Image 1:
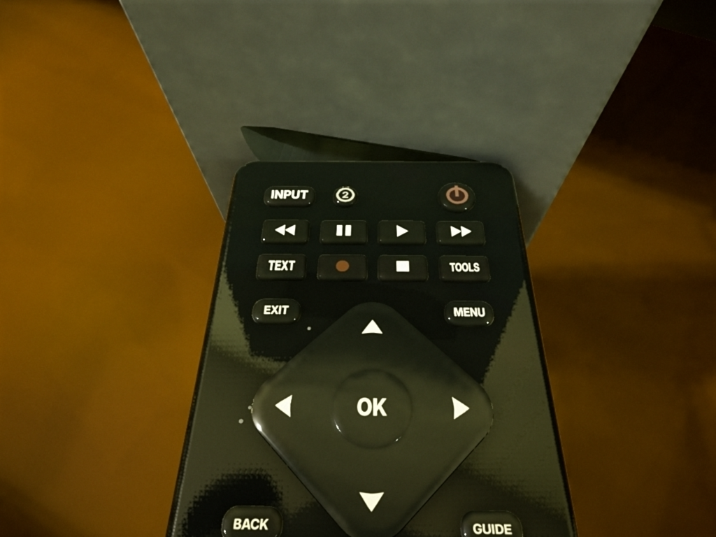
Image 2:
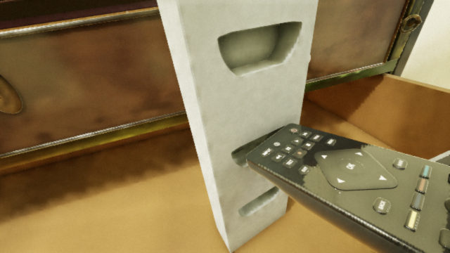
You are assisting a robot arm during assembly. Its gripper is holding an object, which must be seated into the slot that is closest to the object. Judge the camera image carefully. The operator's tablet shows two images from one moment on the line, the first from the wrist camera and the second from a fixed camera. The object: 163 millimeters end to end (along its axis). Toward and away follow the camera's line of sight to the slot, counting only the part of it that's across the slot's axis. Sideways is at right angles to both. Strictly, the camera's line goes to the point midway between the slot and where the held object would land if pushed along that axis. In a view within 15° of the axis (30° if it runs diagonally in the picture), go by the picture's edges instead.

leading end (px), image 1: [372, 190]
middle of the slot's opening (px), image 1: [368, 175]
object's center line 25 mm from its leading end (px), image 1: [372, 291]
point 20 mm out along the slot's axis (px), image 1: [349, 252]
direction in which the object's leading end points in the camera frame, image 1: [0.02, -0.84, 0.54]
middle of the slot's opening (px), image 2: [262, 147]
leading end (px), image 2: [269, 147]
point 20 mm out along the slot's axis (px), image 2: [281, 162]
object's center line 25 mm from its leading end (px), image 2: [301, 161]
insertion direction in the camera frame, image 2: [-0.49, -0.43, 0.75]
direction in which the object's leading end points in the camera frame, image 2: [-0.64, -0.27, 0.72]
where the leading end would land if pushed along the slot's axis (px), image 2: [264, 144]
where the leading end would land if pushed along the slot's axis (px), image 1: [377, 170]
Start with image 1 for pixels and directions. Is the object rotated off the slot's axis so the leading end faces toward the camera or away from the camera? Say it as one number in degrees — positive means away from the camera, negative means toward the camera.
8
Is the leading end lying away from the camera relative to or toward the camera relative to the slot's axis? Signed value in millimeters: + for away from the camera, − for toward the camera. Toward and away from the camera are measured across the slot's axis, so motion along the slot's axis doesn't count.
-2.6
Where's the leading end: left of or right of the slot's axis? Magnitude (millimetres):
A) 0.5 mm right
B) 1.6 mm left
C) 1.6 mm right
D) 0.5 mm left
C
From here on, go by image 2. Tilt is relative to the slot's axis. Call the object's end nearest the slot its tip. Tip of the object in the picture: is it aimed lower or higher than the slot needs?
lower
